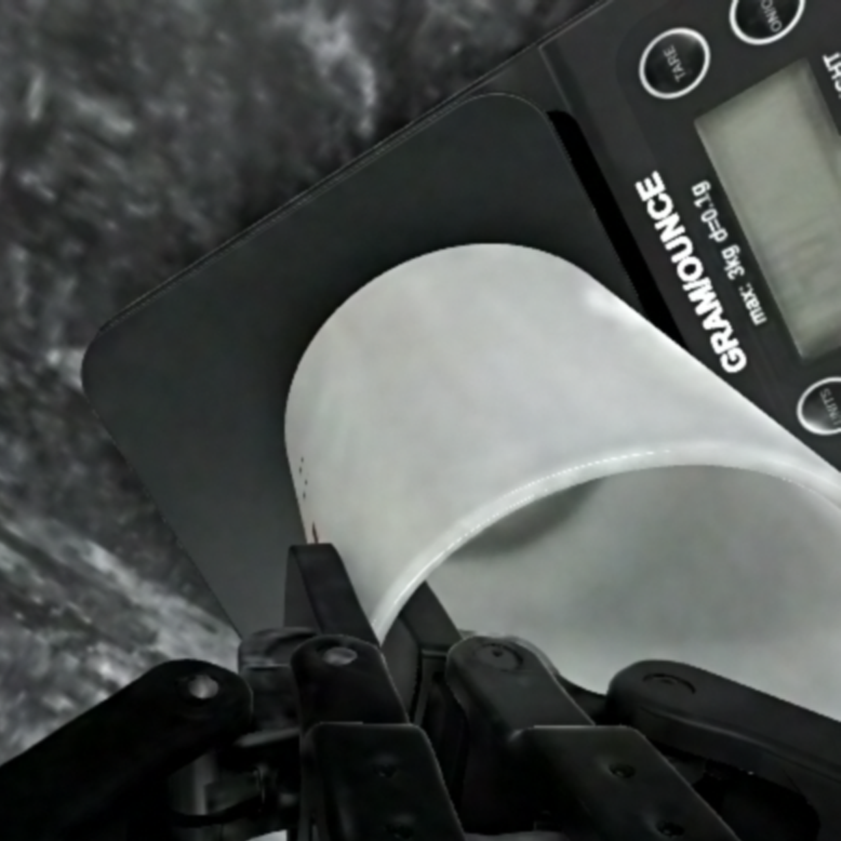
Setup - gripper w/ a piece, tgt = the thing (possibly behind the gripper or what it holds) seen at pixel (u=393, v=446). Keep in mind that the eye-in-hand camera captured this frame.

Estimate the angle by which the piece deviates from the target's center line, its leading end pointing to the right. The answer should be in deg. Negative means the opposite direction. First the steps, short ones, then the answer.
Leading end at [455, 412]
50 mm back along its center line: [524, 525]
If it were straight, that would be at [476, 481]
The difference has a component of 40.4 px to the right
At about 5.66 px/mm, that's 40.4 / 5.66 = 7.1 mm
Its rear end leans asin(7.1 / 50) = 8° that way, so its leading end points to the left
Final answer: -8
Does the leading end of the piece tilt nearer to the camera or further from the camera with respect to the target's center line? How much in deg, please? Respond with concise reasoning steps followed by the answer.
If it were straight, the piece would be seen about 16° from end-on
It's seen about 30° from end-on
Its rear end leans 30 - 16 = 14° further from the camera, so its leading end points nearer to the camera
Final answer: Nearer, 14°
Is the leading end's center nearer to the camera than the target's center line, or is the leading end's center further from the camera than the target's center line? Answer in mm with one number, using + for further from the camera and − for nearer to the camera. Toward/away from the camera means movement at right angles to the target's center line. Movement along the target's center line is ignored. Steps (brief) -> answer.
Leading end at [455, 412], target at [393, 446]
Gap along the axis ≈ 14.6 mm
Pushed straight on, it lands at [450, 397]
Its miss has a component of 37.3 px nearer to the camera
Scale that way ≈ 3.84 px/mm
Offset = 37.3 / 3.84 = 9.7 mm
Final answer: -9.7
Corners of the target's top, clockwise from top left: [57, 358], [522, 58], [761, 543], [298, 732]
